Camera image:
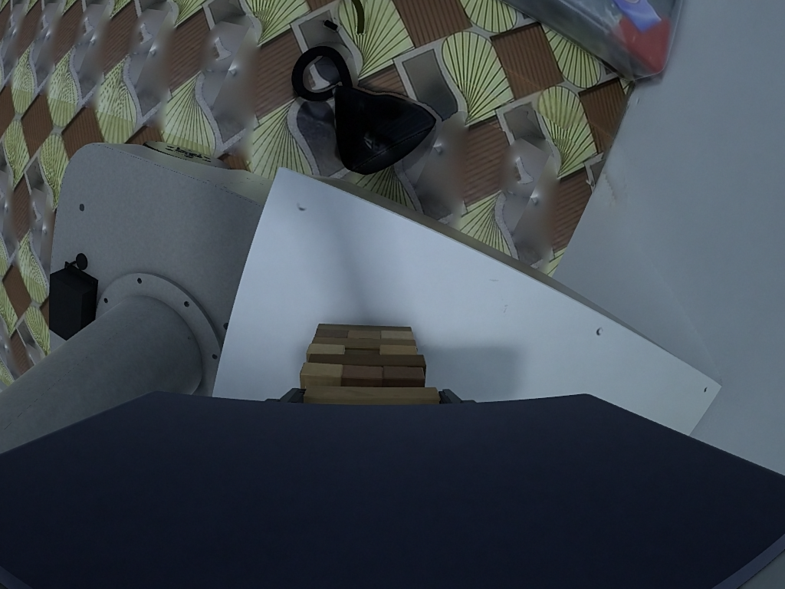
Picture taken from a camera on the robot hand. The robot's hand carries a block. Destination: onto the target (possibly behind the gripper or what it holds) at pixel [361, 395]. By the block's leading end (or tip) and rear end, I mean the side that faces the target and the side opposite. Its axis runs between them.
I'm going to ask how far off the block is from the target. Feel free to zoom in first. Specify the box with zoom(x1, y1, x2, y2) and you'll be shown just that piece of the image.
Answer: zoom(290, 290, 480, 480)
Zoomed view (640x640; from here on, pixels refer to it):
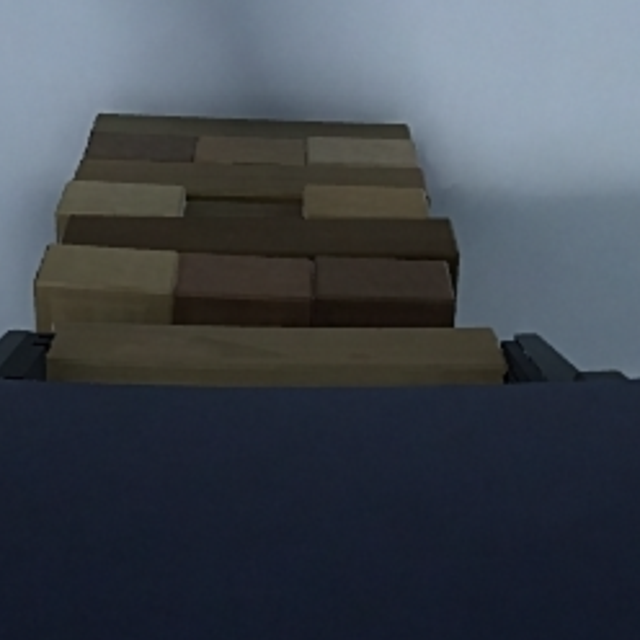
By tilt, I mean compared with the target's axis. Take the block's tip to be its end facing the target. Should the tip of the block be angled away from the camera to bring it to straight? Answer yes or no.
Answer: no
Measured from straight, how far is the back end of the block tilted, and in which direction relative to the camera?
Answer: 6.7°, toward the camera
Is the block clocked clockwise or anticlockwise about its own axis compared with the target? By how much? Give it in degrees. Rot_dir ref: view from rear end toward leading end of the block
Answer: anticlockwise, 1.2°
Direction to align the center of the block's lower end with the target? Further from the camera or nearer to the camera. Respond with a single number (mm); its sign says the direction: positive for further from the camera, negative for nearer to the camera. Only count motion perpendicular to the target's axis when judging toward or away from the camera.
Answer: -1
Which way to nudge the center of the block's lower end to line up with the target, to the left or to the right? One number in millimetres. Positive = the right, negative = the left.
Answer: -5
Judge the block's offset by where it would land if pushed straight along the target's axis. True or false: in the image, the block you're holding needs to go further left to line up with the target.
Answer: True
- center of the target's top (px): [241, 356]
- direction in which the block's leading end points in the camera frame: [-0.05, -0.20, 0.98]
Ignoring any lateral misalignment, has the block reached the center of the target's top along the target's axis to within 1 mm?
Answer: no
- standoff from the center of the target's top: 8 mm
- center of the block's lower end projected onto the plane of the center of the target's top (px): [273, 361]
